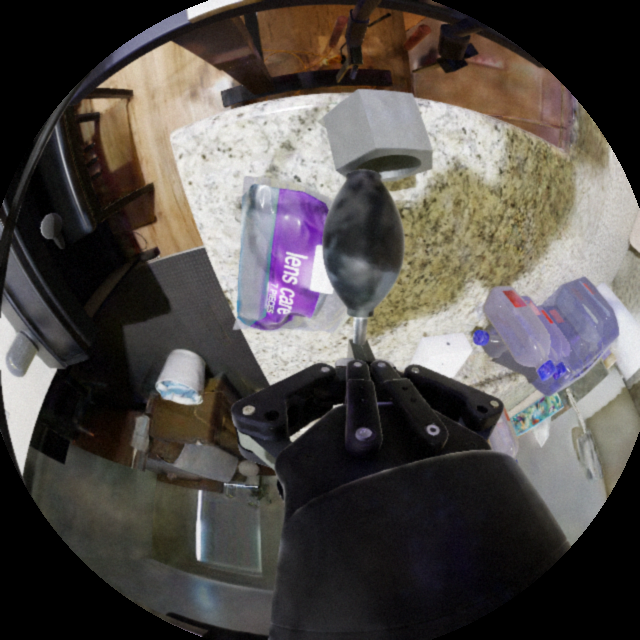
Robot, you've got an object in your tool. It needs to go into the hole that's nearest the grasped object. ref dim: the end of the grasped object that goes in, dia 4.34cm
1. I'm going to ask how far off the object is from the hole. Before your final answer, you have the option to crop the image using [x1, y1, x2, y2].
[230, 90, 510, 370]
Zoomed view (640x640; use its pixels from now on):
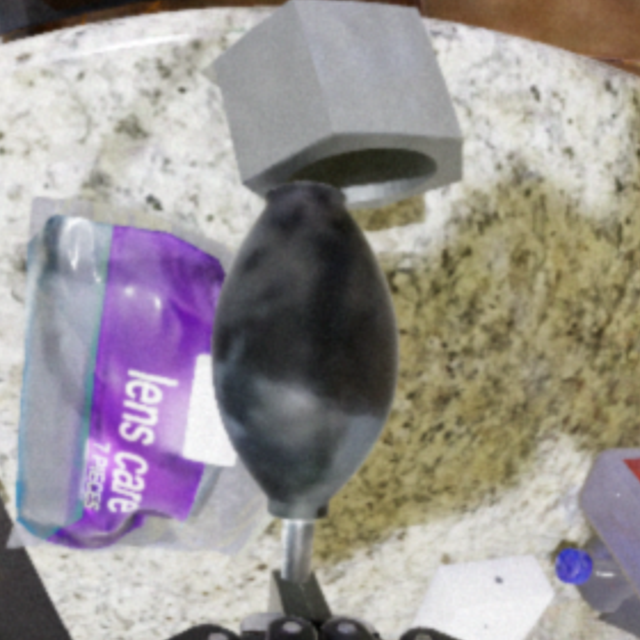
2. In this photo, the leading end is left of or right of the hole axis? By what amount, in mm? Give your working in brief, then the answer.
Leading end at (305, 195), hole at (361, 178)
Gap along the axis ≈ 5.1 mm
Pushed straight in, it lands at (302, 180)
Its miss has a component of 58.0 px left
Scale that way ≈ 3.31 px/mm
Offset = 58.0 / 3.31 = 17.5 mm
So: Left, 17.5 mm
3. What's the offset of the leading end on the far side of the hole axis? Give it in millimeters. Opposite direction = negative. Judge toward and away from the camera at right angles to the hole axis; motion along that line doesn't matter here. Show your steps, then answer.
Leading end at (305, 195), hole at (361, 178)
Gap along the axis ≈ 5.1 mm
Pushed straight in, it lands at (302, 180)
Its miss has a component of 7.6 px toward the camera
Scale that way ≈ 1.1 px/mm
Offset = 7.6 / 1.1 = 6.9 mm
So: -6.9
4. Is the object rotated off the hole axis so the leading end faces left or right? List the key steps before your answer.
Leading end at (305, 195)
50 mm back along its center line: (306, 358)
If it were straight, that would be at (336, 358)
The difference has a component of 28.8 px left
At about 3.45 px/mm, that's 28.8 / 3.45 = 8.3 mm
Its back end leans asin(8.3 / 50) = 10° that way, so its leading end points right
So: Right
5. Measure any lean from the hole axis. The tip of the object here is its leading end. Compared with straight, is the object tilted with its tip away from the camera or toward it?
It's tilted with its tip away from the camera.
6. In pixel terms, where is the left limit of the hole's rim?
(284, 191)
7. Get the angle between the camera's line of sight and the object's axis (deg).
68 degrees
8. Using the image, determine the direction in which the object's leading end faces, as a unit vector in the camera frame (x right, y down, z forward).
[0.01, -0.97, -0.23]
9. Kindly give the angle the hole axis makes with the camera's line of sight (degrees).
70 degrees
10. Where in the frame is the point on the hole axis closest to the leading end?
(364, 193)
